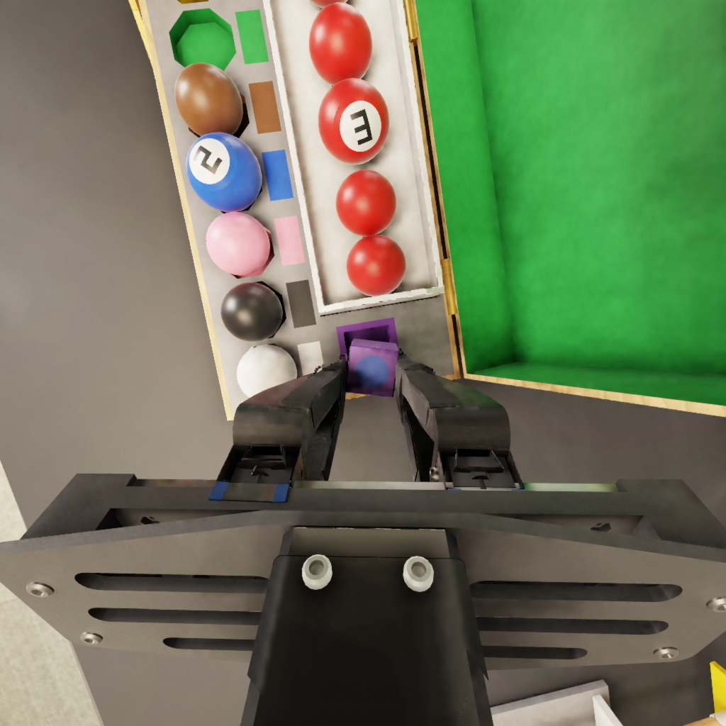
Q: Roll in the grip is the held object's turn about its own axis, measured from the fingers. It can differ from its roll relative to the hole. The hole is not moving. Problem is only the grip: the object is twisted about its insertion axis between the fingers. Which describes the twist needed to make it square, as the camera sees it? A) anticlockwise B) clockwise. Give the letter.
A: A
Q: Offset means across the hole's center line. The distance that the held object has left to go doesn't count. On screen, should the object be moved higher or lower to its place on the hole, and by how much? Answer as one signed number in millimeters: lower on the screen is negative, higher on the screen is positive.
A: +4.7 mm
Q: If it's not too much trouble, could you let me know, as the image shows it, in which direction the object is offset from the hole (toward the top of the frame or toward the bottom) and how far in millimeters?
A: Toward the bottom of the frame, 4.7 mm
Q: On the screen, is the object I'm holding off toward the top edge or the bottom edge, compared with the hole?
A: bottom
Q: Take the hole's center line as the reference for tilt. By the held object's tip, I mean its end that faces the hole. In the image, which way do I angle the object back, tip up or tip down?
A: Tip down
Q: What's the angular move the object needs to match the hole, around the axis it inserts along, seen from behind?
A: 15 degrees counterclockwise
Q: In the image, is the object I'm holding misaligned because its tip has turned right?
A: Yes
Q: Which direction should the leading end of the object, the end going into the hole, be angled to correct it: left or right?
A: left
